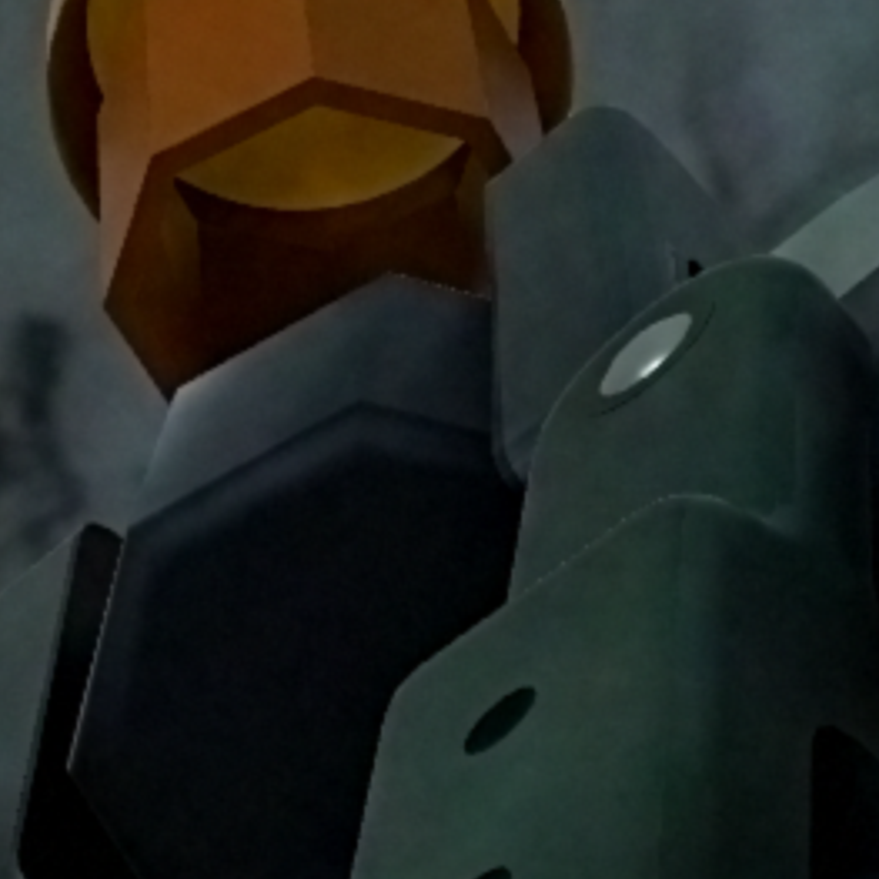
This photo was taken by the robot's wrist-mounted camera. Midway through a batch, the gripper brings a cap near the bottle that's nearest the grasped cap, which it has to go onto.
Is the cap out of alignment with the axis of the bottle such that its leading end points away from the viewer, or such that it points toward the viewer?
Away
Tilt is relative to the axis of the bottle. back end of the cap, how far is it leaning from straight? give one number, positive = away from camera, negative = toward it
-17°
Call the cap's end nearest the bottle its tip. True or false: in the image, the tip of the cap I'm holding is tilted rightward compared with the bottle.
True
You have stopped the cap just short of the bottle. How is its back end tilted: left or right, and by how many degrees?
Left, 6°
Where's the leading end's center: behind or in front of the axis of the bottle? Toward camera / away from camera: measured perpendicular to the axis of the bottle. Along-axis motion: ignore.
Behind
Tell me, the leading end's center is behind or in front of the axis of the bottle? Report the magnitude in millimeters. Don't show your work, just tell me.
Behind, 3 mm
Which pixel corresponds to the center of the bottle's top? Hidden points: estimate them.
(336, 281)
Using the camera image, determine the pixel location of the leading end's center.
(433, 557)
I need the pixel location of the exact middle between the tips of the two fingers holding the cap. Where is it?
(452, 503)
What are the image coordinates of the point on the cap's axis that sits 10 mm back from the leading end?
(422, 639)
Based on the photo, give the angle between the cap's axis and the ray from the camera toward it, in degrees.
20°
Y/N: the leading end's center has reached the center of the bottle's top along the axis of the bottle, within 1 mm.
No
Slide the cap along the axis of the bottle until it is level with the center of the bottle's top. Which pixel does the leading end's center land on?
(401, 333)
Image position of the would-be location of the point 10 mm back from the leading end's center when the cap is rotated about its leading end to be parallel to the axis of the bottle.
(453, 698)
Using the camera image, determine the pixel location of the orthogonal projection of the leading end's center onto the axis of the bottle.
(363, 503)
